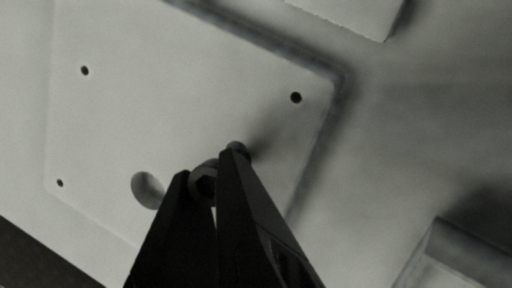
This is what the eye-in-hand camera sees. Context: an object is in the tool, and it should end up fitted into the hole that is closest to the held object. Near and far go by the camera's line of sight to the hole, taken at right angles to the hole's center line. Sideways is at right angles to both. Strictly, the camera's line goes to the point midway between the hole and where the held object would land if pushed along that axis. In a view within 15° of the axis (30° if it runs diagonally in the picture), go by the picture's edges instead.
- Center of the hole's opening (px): [237, 153]
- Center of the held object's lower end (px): [240, 160]
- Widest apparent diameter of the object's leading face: 24 px
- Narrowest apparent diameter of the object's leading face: 22 px
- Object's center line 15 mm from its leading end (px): [223, 173]
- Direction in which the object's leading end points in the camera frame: [0.31, -0.24, 0.92]
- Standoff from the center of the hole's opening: 0.33 cm
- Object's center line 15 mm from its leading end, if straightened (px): [217, 179]
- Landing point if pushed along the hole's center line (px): [244, 156]
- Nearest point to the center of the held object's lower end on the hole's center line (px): [232, 156]
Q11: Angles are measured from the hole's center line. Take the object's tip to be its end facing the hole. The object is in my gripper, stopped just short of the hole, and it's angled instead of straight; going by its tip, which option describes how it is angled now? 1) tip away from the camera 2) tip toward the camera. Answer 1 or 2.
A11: 1
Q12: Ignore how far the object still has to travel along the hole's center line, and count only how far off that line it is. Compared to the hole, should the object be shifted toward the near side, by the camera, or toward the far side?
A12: Toward the far side, 1.6 mm.
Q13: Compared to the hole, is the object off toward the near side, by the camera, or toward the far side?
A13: Toward the near side, 1.6 mm.
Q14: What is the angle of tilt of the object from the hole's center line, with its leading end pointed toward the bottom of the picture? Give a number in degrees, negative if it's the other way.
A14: 1
